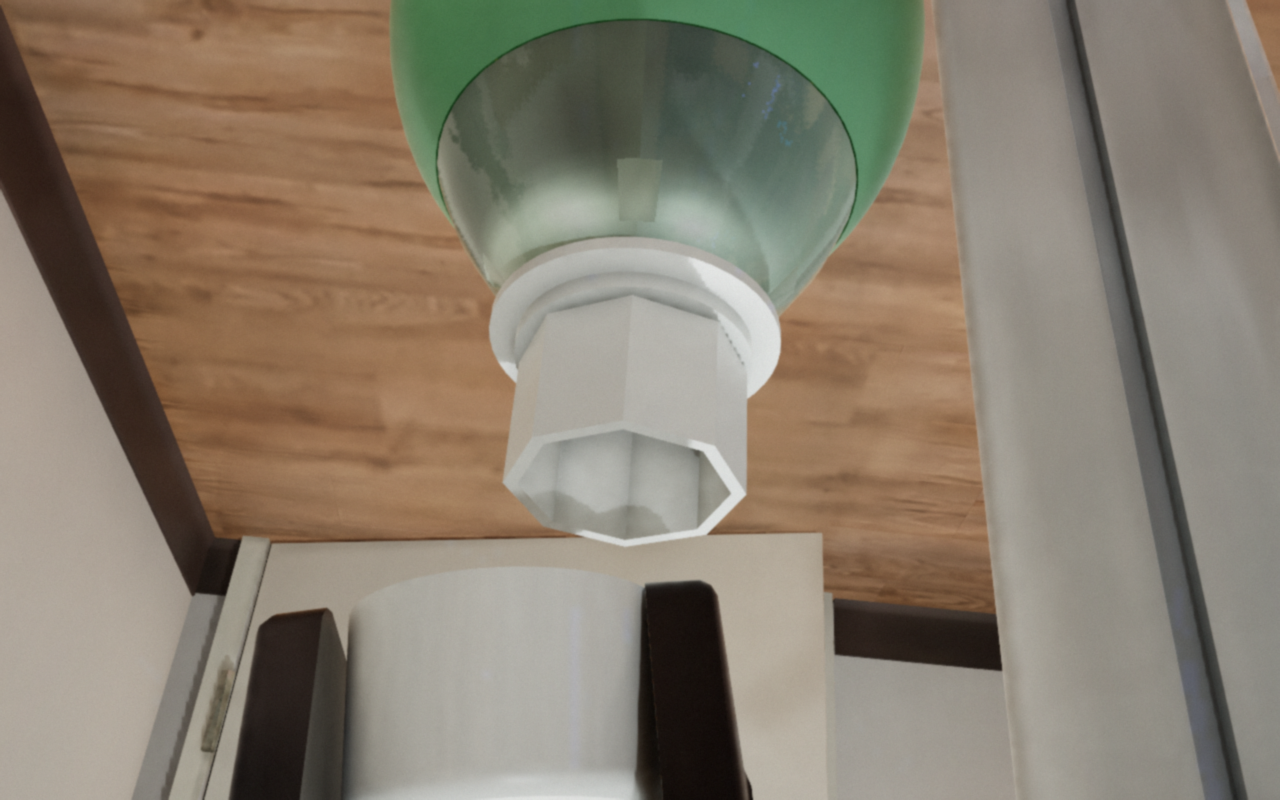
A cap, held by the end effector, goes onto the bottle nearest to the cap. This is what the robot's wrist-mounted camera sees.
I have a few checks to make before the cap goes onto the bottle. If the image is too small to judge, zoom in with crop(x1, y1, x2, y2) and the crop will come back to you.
crop(210, 60, 950, 800)
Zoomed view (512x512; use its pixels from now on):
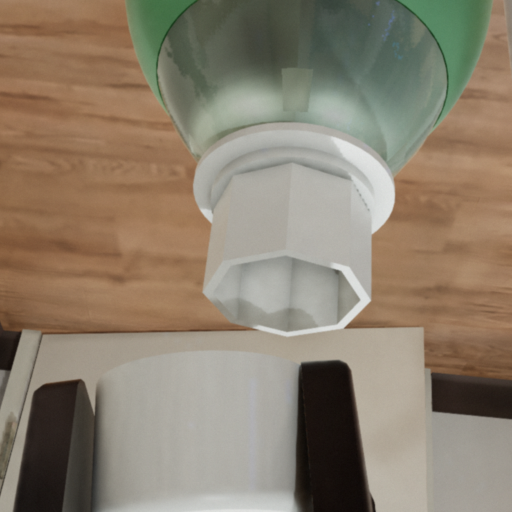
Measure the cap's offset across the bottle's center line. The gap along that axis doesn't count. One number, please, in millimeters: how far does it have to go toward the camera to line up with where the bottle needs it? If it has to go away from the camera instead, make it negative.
+3.0 mm
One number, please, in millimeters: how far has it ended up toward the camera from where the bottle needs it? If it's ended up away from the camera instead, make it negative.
-3.0 mm
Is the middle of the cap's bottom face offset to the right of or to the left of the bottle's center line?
Left
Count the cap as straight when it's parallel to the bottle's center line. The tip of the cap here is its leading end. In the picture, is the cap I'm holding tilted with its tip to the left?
Yes
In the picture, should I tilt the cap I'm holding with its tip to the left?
No
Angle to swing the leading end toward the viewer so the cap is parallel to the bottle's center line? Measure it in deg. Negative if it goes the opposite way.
-7.5
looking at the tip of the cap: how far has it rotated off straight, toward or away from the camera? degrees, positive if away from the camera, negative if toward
-7.5°
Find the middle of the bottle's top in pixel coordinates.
(286, 297)
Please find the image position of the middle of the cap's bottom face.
(205, 386)
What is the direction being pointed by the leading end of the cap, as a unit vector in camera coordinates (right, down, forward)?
[-0.06, -0.89, 0.45]
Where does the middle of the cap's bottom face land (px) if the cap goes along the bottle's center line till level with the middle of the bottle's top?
(217, 300)
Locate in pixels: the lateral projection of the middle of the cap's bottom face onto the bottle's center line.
(279, 384)
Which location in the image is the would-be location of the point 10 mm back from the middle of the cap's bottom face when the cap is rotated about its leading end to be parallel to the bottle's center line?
(196, 455)
